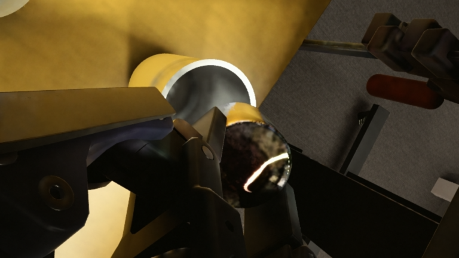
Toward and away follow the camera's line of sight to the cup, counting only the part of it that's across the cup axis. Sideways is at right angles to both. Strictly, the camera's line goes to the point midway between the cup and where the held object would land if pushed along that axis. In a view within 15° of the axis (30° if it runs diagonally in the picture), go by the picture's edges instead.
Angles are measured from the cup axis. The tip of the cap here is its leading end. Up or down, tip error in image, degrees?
Up 13.0°

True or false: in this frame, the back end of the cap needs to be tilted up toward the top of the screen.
True

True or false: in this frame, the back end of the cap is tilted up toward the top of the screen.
False

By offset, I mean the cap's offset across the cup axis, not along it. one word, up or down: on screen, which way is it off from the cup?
down

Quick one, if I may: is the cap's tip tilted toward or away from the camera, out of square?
Away

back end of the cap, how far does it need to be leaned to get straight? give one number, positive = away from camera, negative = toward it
+14.8°

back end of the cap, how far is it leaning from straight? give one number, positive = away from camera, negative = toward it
-14.8°
